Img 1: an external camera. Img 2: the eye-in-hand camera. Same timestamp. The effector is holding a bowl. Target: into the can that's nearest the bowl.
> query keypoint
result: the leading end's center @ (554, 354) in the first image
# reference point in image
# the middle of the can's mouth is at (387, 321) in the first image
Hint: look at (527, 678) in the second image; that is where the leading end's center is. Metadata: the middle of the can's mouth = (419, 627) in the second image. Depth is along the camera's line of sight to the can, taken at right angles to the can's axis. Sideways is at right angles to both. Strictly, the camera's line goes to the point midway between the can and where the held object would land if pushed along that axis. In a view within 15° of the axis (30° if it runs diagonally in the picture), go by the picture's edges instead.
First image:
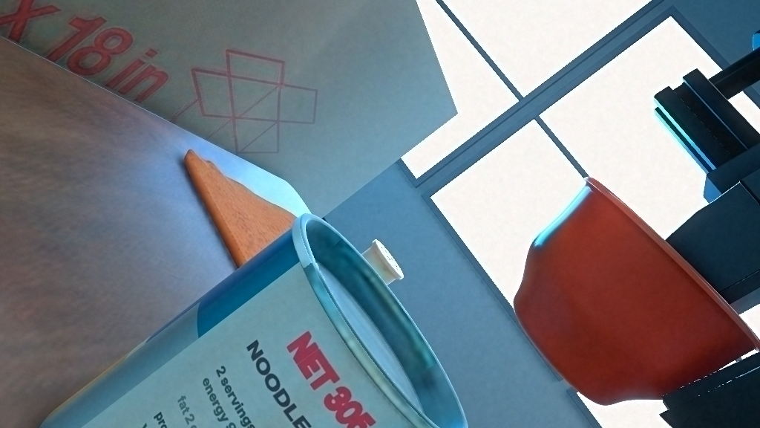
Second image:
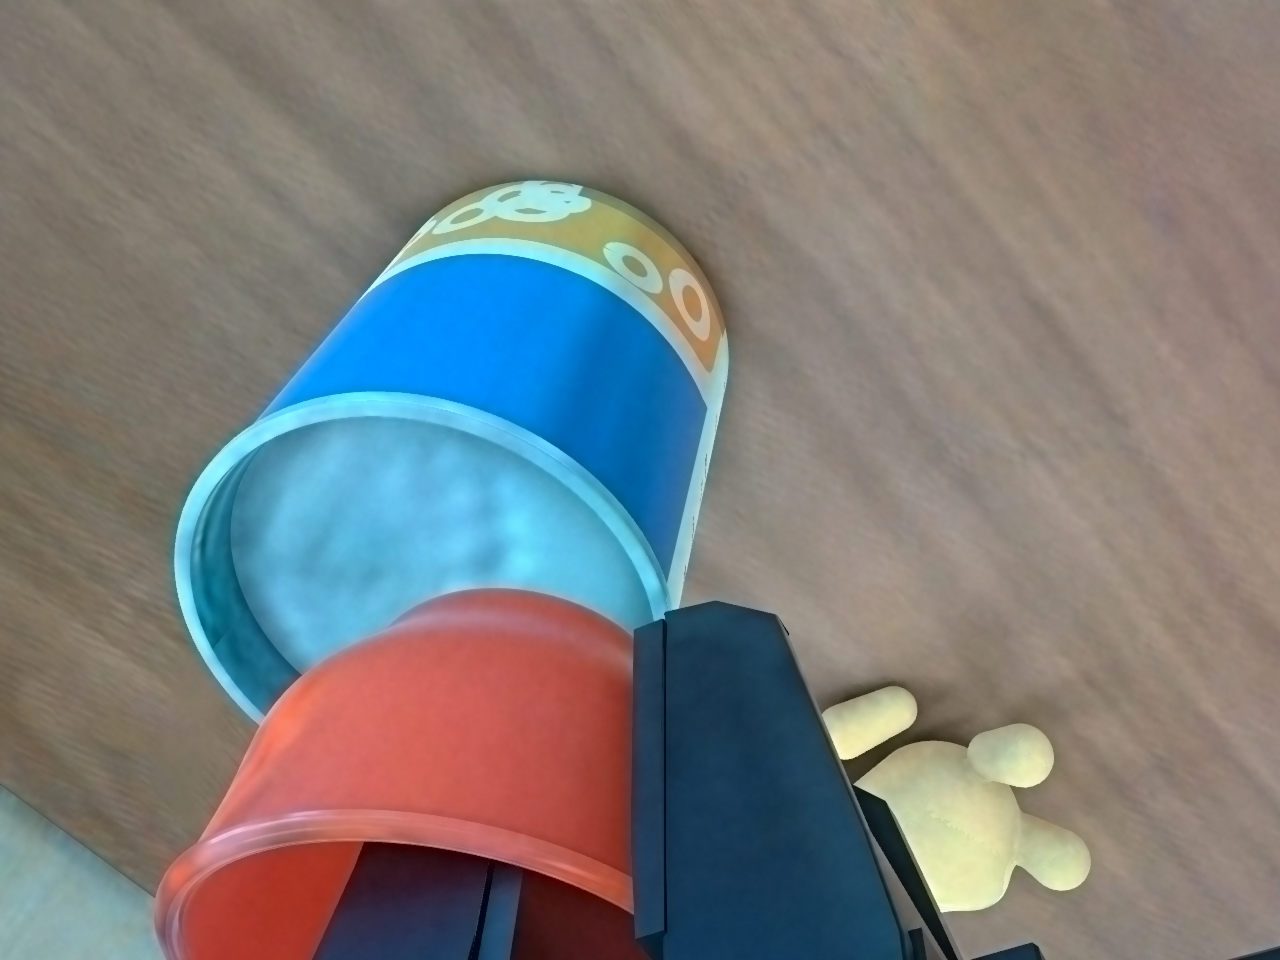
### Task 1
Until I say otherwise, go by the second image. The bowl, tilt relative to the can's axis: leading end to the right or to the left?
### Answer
left
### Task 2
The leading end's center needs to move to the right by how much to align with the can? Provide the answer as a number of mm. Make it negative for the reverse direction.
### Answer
-13.0
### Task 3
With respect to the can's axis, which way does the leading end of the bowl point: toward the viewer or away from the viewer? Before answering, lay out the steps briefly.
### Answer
Leading end at (527, 678)
10 mm back along its center line: (505, 764)
If it were straight, that would be at (501, 752)
The difference has a component of 11.3 px away from the viewer
At about 7.76 px/mm, that's 11.3 / 7.76 = 1.5 mm
Its tail end leans asin(1.5 / 10) = 9° that way, so its leading end points toward the viewer
Answer: toward
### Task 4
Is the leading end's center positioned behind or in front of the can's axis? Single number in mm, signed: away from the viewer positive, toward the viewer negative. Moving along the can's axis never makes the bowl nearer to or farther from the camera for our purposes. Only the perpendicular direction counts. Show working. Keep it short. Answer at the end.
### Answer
The second image: leading end at (527, 678), can at (419, 627)
The first image: leading end at (554, 354), can at (387, 321)
Let g be the gap along the axis, d the offset away from the second image's camera, and s the offset to the right in the second image
s ≈ 13.0 mm
In the second image it looks 0.1 mm out along the axis: 0.68 g + 0.73 d - 0.04 s = 0.1
In the first image it looks 25.2 mm out along the axis: 0.98 g - 0.06 d - 0.18 s = 25.2
Solving: g = 26.6 mm, d = -24.0 mm
Answer: -24.0
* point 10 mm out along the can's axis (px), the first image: (421, 296)
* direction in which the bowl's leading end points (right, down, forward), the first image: [-0.70, 0.69, 0.21]
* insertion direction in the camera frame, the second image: [0.16, -0.53, 0.84]
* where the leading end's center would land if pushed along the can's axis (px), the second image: (580, 526)
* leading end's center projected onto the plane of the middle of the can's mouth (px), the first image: (455, 423)
